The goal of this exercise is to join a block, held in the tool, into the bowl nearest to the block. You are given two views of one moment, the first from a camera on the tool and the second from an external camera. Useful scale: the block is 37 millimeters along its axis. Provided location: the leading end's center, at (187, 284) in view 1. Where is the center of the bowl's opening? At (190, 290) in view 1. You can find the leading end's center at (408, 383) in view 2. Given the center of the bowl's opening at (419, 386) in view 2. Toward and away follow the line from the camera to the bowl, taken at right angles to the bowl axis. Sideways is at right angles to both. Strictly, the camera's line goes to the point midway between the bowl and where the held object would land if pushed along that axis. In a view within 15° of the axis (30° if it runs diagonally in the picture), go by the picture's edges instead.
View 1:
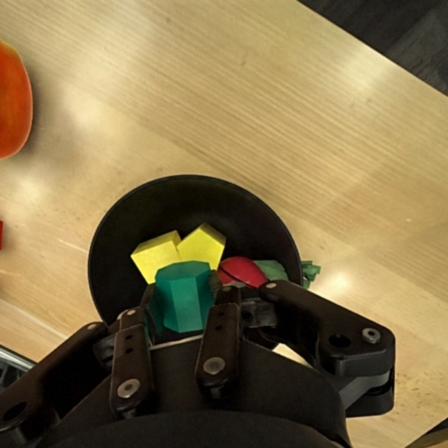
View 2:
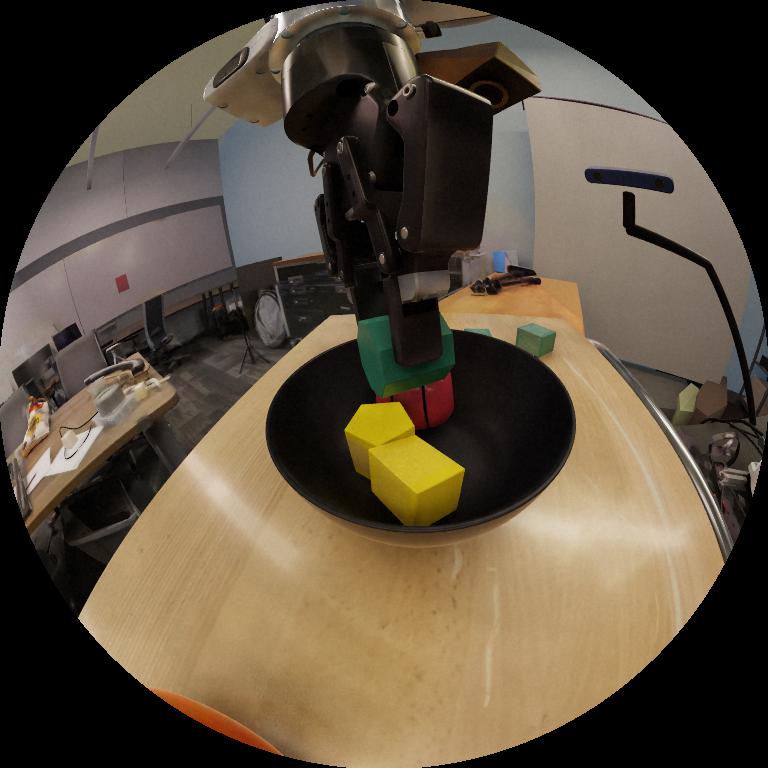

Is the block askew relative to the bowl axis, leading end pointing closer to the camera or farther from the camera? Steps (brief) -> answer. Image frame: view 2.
If it were straight, the block would be seen about 57° from end-on
It's seen about 67° from end-on
Its back end leans 67 - 57 = 10° farther from the camera, so its leading end points closer to the camera
So: closer
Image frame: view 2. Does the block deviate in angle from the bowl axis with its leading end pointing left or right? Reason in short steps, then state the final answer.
Leading end at (408, 383)
10 mm back along its center line: (405, 366)
If it were straight, that would be at (407, 367)
The difference has a component of 1.5 px left
At about 1.94 px/mm, that's 1.5 / 1.94 = 0.8 mm
Its back end leans asin(0.8 / 10) = 5° that way, so its leading end points right
So: right
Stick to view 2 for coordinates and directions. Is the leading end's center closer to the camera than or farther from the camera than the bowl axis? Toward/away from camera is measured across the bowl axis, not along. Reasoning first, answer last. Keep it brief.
View 2: leading end at (408, 383), bowl at (419, 386)
View 1: leading end at (187, 284), bowl at (190, 290)
Let g be the gap along the axis, d the offset away from view 2's camera, and s the offset to the right in view 2
s ≈ -6.1 mm
In view 2 it looks 1.4 mm out along the axis: 0.84 g + 0.55 d + 0.01 s = 1.4
In view 1 it looks -4.1 mm across the axis (right is positive): 1.0 d + 0.05 s = -4.1
Solving: g = 4.2 mm, d = -3.8 mm
So: closer
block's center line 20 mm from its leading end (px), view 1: (187, 294)
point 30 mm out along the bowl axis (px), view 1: (182, 308)
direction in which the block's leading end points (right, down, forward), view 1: [-0.06, -0.33, 0.94]
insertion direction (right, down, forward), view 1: [0.12, -0.35, 0.93]
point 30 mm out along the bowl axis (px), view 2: (417, 335)
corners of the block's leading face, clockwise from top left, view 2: (370, 388), (429, 370), (447, 379), (382, 400)
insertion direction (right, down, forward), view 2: [0.10, 0.84, 0.53]
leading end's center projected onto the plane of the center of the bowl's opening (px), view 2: (408, 390)
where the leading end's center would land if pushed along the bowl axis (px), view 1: (188, 282)
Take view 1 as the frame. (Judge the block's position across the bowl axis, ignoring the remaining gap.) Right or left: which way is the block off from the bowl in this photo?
It's off to the left.
